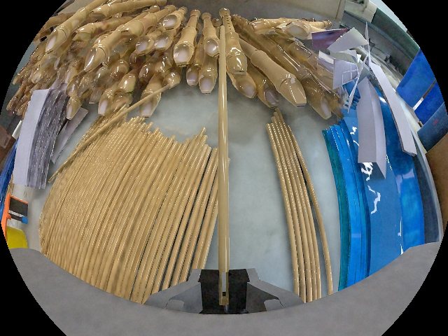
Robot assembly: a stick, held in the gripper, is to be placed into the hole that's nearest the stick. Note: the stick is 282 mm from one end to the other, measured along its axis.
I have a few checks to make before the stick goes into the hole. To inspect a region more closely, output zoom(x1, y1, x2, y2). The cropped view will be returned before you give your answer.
zoom(190, 230, 290, 330)
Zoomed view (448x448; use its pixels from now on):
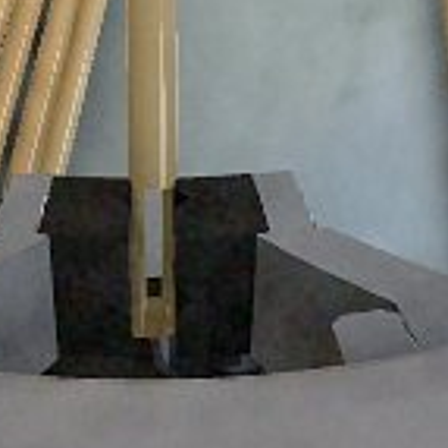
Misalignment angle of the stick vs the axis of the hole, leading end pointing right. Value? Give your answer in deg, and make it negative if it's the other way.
1
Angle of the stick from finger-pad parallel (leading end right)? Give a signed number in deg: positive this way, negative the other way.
0
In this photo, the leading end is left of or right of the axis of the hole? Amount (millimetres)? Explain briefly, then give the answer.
Leading end at [154, 331], hole at [206, 342]
Gap along the axis ≈ 2.4 mm
Pushed straight in, it lands at [154, 342]
Its miss has a component of 52.2 px left
Scale that way ≈ 7.91 px/mm
Offset = 52.2 / 7.91 = 6.6 mm
Answer: left, 6.6 mm
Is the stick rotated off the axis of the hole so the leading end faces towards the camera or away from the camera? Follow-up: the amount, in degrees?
towards, 21°
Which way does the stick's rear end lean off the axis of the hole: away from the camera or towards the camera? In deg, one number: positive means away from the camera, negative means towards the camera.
21
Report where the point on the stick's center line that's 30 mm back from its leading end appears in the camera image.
[152, 121]
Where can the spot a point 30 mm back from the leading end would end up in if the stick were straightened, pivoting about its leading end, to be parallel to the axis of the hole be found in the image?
[152, 161]
